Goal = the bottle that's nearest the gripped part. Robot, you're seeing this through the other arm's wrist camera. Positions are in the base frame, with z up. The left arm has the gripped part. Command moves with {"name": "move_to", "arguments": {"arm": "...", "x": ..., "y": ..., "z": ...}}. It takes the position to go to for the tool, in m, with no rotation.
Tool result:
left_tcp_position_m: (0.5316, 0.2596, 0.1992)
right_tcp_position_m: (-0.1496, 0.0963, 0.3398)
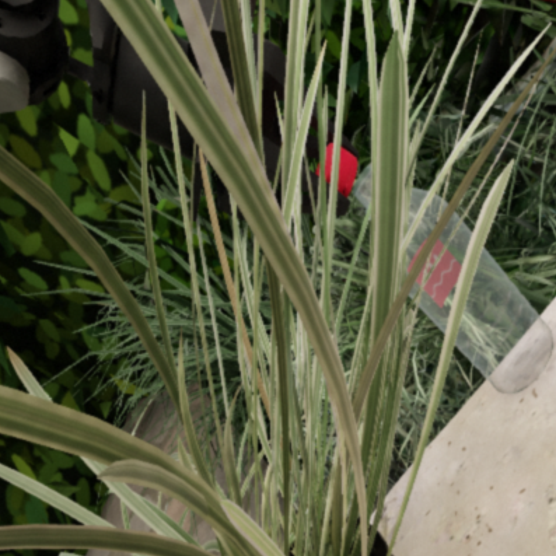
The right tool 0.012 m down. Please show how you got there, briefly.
Now at (-0.1496, 0.0963, 0.3398)
Move by (0.0000, 0.0000, -0.0120)
x: -0.1496 + 0.0000 = -0.1496
y: 0.0963 + 0.0000 = 0.0963
z: 0.3398 - 0.0120 = 0.3278
So: {"name": "move_to", "arguments": {"arm": "right", "x": -0.1496, "y": 0.0963, "z": 0.3278}}
